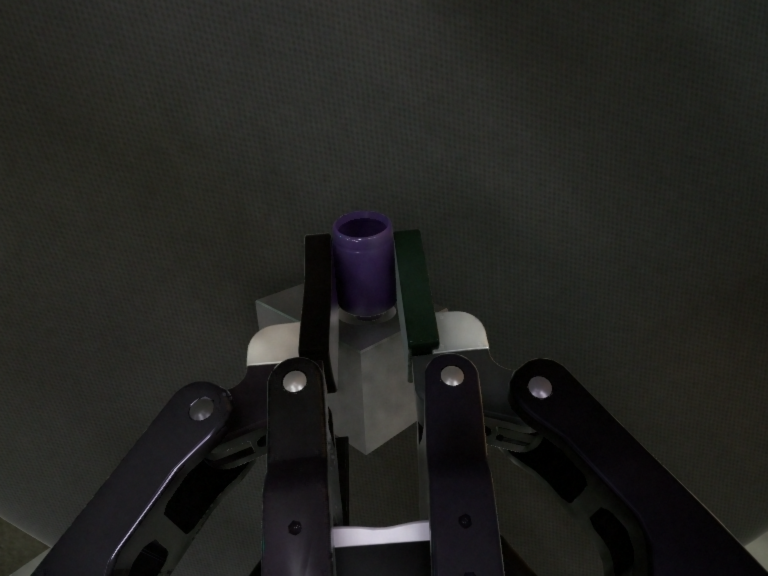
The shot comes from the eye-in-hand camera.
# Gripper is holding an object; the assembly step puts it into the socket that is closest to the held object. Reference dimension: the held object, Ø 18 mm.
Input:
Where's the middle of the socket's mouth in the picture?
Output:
(366, 311)
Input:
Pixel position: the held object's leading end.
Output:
(368, 311)
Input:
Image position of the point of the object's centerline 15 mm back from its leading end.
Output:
(365, 269)
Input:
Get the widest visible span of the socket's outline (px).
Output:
60 px
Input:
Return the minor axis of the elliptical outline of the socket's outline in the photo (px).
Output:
25 px
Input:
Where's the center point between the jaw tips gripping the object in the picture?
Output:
(364, 257)
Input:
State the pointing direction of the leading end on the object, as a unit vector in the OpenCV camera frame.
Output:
[0.04, 0.80, 0.59]
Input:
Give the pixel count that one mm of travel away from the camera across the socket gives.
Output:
1.4
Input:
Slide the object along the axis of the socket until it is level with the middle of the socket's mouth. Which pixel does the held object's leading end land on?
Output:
(369, 322)
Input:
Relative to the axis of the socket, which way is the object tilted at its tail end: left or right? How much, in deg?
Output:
left, 1 degree
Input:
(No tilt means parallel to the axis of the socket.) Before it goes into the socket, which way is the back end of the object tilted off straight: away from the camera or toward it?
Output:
The back end is tilted 14° toward the camera.
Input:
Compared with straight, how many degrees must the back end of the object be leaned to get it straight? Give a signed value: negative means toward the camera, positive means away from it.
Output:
+14°
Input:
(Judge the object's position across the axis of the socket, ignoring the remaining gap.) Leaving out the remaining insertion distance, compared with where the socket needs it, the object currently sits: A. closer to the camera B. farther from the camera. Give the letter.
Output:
A
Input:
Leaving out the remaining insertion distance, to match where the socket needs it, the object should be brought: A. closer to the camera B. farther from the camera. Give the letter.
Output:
B
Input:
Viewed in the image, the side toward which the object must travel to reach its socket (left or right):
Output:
Left
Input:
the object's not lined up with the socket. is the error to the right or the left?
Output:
to the right
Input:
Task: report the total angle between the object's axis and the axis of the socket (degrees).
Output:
14 degrees
